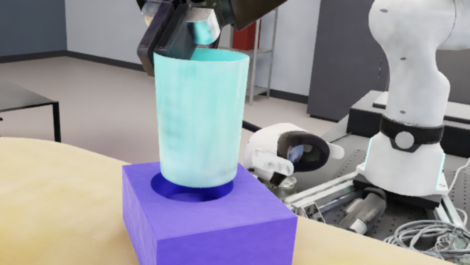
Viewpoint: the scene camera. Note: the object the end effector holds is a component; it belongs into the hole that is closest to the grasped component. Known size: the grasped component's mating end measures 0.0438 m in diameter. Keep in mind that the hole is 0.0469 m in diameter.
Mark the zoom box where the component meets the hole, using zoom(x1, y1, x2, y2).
zoom(90, 0, 350, 260)
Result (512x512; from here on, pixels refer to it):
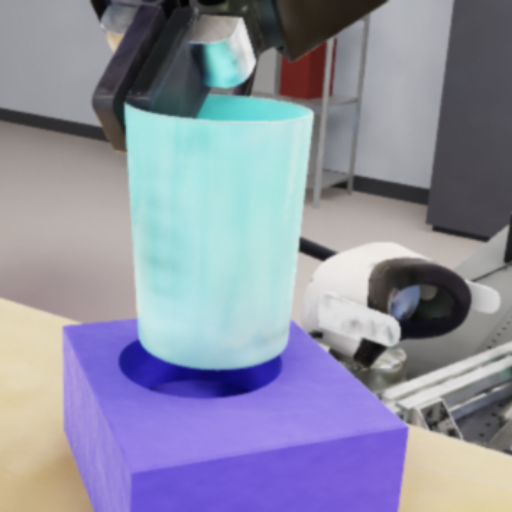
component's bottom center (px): [213, 339]
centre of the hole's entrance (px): [201, 360]
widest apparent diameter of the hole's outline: 164 px
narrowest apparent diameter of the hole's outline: 70 px
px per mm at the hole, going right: 3.5
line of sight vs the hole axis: 64.8°
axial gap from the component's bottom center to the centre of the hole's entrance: 7.5 mm
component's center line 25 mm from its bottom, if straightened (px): [217, 255]
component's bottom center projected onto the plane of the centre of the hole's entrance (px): [212, 363]

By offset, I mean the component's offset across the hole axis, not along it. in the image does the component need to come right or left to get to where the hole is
left

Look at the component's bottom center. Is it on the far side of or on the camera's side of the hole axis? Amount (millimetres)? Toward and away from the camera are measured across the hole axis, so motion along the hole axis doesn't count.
1.8 mm to the camera's side

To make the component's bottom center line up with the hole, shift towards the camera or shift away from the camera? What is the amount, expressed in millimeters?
1.8 mm away

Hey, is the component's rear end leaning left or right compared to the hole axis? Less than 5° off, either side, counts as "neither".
neither
